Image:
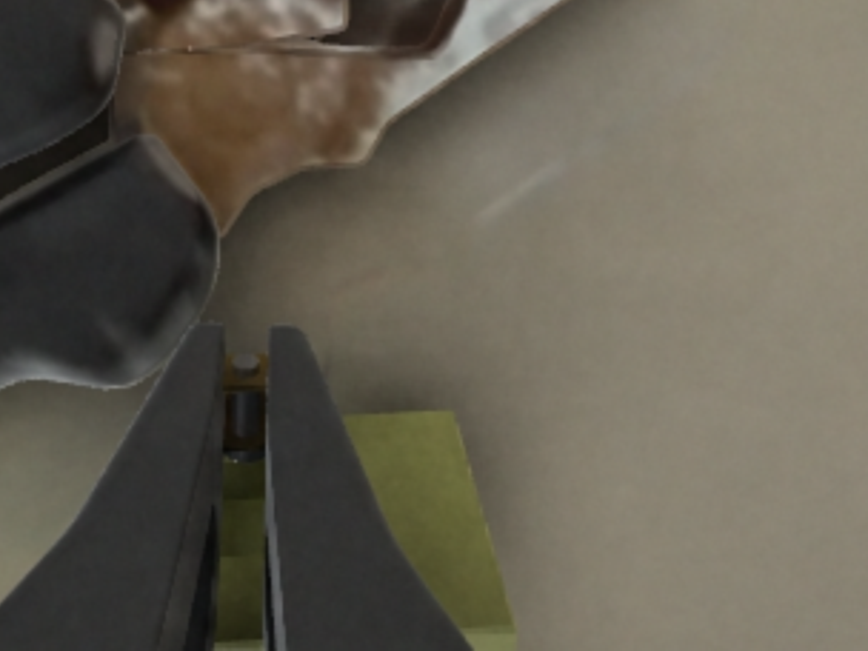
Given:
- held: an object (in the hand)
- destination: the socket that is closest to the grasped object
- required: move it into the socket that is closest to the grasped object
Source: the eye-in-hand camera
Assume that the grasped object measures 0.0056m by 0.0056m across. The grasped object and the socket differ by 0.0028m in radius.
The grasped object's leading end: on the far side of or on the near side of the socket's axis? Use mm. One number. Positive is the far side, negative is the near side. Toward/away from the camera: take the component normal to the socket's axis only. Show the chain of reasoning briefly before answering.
Leading end at (246, 454), socket at (248, 506)
Gap along the axis ≈ 11.5 mm
Pushed straight in, it lands at (247, 533)
Its miss has a component of 27.7 px to the near side
Scale that way ≈ 8.59 px/mm
Offset = 27.7 / 8.59 = 3.2 mm
Final answer: -3.2
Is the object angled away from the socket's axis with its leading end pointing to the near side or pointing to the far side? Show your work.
Leading end at (246, 454)
10 mm back along its center line: (245, 363)
If it were straight, that would be at (245, 379)
The difference has a component of 18.5 px to the far side
At about 8.11 px/mm, that's 18.5 / 8.11 = 2.3 mm
Its rear end leans asin(2.3 / 10) = 13° that way, so its leading end points to the near side
Final answer: Near side
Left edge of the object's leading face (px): (220, 454)
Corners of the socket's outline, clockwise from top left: (193, 463), (295, 458), (307, 552), (196, 558)
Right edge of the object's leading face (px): (271, 454)
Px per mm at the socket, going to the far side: 8.4
